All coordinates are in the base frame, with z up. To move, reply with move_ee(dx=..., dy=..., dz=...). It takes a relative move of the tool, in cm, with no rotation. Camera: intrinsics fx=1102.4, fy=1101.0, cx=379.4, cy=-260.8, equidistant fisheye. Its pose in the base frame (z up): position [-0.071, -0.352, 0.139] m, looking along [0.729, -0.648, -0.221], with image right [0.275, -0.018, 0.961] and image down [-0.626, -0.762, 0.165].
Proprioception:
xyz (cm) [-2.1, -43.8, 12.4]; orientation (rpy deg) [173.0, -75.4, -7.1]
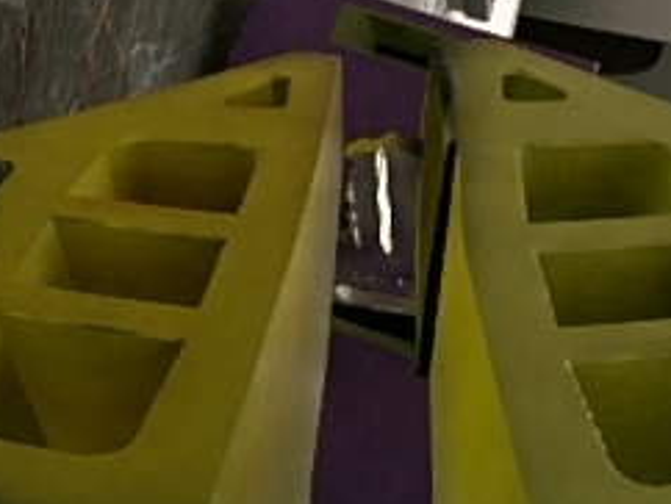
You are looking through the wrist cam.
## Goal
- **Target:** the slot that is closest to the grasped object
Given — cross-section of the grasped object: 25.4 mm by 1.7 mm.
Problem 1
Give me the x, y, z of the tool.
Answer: [-2.1, -43.8, 12.4]
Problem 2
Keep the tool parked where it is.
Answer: move_ee(dx=0.0, dy=0.0, dz=0.0)
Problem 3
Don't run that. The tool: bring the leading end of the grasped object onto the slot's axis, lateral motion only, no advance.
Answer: move_ee(dx=-0.2, dy=-0.1, dz=-0.6)
